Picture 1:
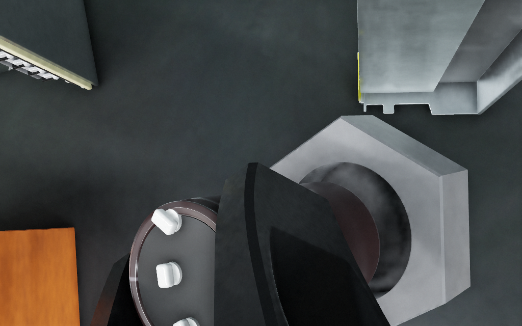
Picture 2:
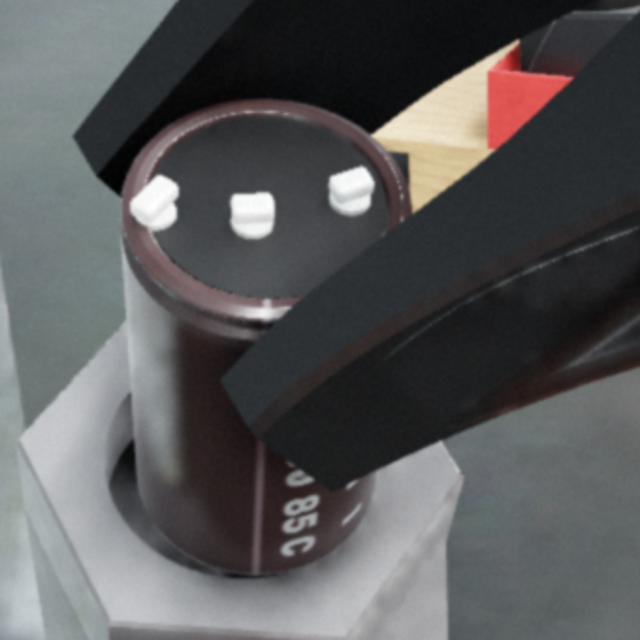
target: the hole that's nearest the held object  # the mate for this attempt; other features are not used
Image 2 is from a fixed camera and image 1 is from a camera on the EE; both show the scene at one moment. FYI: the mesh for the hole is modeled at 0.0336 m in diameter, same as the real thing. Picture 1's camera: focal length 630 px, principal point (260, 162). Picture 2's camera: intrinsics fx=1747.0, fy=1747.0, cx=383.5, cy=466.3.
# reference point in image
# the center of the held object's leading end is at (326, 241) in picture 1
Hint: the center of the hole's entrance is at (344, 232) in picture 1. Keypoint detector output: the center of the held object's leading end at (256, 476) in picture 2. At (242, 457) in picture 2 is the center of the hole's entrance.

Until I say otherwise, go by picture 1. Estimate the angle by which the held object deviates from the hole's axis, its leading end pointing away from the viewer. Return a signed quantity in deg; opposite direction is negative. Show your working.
If it were straight, the held object would be seen about 32° from end-on
It's seen about 31° from end-on
Its rear end leans 32 - 31 = 1° toward the viewer, so its leading end points away from the viewer
Final answer: 1
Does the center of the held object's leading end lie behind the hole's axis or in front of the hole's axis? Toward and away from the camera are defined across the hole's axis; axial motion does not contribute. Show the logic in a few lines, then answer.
Picture 1: leading end at (326, 241), hole at (344, 232)
Picture 2: leading end at (256, 476), hole at (242, 457)
Let g be the gap along the axis, d the offset away from picture 1's camera, and s the offset downward in picture 1
s ≈ 0.6 mm
In picture 1 it looks 4.5 mm out along the axis: 0.51 g + 0.86 d = 4.5
In picture 2 it looks -2.2 mm out along the axis: 0.53 g - 0.8 d + 0.28 s = -2.2
Solving: g = 1.8 mm, d = 4.2 mm
Final answer: Behind
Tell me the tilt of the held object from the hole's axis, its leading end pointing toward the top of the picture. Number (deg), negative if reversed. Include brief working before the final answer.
Leading end at (326, 241)
50 mm back along its center line: (183, 283)
If it were straight, that would be at (179, 289)
The difference has a component of 4.9 px toward the top of the picture
At about 5.85 px/mm, that's 4.9 / 5.85 = 0.8 mm
Its rear end leans asin(0.8 / 50) = 1° that way, so its leading end points toward the bottom of the picture
Final answer: -1
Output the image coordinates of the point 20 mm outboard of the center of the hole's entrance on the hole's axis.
(297, 247)
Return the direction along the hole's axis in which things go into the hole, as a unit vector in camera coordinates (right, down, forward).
[0.59, -0.07, 0.80]
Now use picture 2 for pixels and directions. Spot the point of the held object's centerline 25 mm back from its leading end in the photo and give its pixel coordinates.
(261, 353)
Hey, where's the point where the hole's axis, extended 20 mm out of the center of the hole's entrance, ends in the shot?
(249, 364)
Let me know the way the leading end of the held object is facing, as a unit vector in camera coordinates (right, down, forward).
[-0.08, 0.54, 0.84]
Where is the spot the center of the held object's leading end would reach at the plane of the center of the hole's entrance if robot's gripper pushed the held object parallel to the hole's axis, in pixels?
(255, 484)
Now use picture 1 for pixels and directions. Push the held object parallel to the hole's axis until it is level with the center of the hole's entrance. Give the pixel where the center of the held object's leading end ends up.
(330, 239)
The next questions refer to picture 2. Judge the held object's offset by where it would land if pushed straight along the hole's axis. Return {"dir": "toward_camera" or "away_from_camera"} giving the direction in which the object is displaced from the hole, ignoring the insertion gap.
{"dir": "toward_camera"}
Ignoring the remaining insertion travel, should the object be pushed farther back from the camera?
Yes.
